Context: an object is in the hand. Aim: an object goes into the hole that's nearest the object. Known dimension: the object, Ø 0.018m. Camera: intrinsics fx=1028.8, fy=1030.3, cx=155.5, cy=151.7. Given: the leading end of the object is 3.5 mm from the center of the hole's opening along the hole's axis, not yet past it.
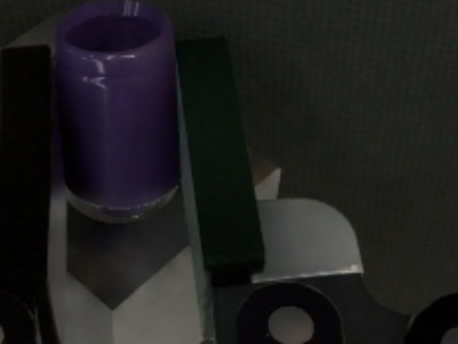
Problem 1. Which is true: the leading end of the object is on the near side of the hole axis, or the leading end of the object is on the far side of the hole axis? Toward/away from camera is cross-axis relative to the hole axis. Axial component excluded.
Near side

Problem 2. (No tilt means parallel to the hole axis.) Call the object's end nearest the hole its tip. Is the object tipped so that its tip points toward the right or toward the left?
Its tip points toward the right.

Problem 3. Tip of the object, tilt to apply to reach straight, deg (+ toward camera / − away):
-14°

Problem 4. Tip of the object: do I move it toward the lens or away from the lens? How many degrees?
Away from the lens, 14°

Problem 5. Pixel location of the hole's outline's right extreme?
[178, 172]

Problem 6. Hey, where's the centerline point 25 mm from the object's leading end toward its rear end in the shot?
[114, 55]

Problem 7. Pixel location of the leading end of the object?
[125, 199]

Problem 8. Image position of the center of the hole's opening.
[119, 174]

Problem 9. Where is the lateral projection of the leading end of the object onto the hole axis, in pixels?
[118, 160]

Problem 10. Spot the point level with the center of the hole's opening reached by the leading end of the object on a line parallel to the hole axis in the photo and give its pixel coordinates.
[125, 212]

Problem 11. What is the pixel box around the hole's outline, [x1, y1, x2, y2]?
[60, 129, 178, 222]

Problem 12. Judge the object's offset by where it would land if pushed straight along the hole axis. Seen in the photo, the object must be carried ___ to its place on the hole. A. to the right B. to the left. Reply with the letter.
B
